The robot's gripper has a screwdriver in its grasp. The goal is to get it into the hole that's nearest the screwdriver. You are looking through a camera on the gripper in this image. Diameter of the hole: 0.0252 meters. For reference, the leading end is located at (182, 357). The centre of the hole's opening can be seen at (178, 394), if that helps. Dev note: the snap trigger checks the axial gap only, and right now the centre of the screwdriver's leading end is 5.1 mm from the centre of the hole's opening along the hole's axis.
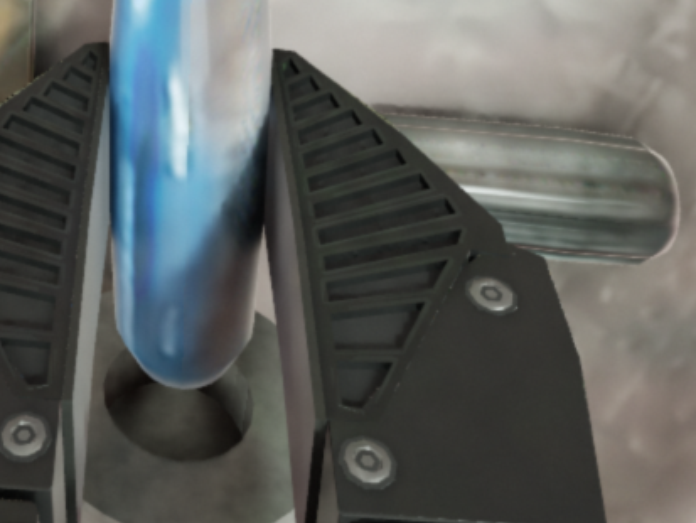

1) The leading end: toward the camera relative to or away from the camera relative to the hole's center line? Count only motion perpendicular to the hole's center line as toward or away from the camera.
Away

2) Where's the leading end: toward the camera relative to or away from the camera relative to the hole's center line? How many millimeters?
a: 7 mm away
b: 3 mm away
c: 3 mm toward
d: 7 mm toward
b

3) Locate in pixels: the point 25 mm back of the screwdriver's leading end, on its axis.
(186, 238)

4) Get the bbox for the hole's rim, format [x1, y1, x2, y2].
[103, 335, 253, 461]

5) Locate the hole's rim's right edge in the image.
(253, 409)

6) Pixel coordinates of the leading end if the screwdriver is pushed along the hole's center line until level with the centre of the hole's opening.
(179, 379)

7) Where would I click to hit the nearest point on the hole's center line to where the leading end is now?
(181, 371)
